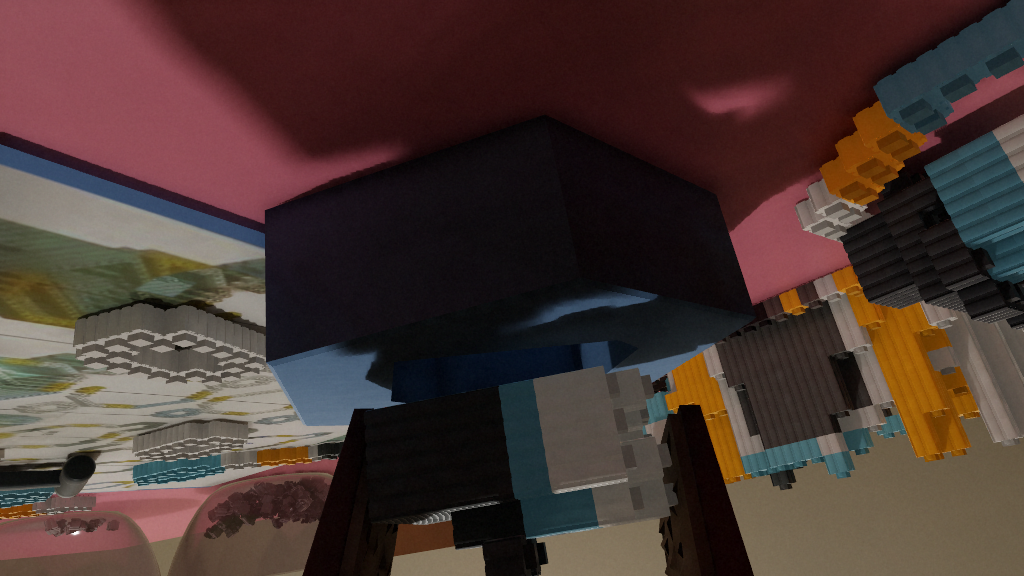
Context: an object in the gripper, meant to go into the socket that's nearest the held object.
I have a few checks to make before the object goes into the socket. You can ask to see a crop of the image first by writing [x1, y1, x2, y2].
[320, 96, 800, 576]
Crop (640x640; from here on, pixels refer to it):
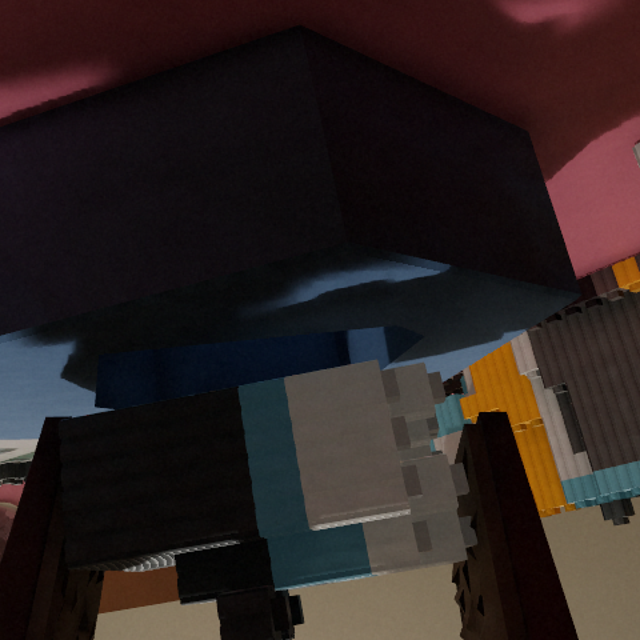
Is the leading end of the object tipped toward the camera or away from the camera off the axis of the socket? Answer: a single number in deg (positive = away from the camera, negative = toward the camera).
2
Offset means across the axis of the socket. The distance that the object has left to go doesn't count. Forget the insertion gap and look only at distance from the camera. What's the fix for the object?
Move it away from the camera.
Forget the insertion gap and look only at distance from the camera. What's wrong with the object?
Too close to the camera.
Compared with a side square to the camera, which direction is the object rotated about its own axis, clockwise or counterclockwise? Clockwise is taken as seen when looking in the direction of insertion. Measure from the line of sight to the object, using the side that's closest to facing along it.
counterclockwise
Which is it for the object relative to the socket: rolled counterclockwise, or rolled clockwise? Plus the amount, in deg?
counterclockwise, 21°
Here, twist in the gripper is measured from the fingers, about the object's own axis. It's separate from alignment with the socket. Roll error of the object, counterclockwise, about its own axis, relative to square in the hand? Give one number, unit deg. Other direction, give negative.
7
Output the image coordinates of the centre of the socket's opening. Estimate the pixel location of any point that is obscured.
[251, 376]
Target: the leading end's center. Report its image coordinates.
[269, 413]
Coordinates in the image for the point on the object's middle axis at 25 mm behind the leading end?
[299, 602]
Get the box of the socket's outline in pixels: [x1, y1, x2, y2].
[94, 326, 419, 412]
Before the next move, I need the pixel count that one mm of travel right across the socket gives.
6.4
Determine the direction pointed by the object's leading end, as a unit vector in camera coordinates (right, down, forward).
[-0.15, -0.91, 0.39]
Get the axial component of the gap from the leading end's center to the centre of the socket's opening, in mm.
7.8 mm
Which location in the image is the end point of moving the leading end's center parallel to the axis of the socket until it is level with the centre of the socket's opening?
[261, 360]
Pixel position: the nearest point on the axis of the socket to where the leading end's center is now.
[259, 426]
